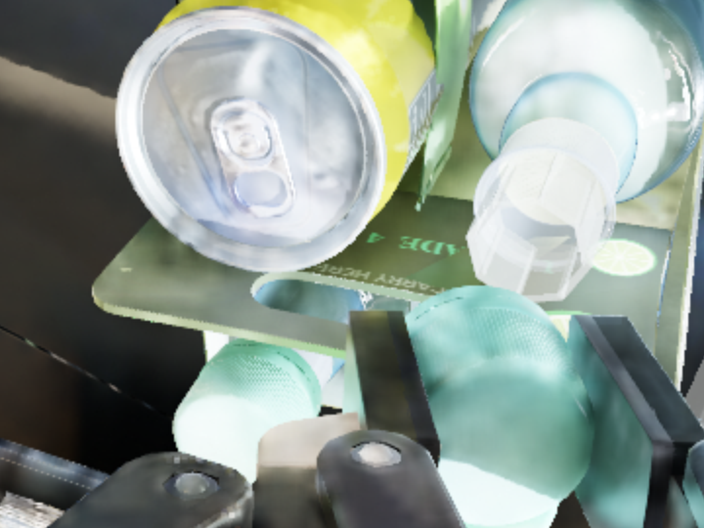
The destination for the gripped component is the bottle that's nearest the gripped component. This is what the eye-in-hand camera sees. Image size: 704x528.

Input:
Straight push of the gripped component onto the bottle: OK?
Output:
No. Tilt the gripped component's rear end 18° to the left and 11° away from the viewer, pivoting on its leading end. Shift the gripped component 2 mm to the right and 2 mm away from the viewer. Then slide it straight on.
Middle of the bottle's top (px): [528, 251]
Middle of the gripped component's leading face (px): [472, 365]
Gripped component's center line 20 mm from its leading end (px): [497, 443]
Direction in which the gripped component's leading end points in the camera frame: [-0.01, -0.42, 0.91]
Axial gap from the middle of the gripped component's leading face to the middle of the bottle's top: 38 mm
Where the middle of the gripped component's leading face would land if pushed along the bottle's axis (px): [522, 236]
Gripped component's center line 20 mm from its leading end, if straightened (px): [439, 452]
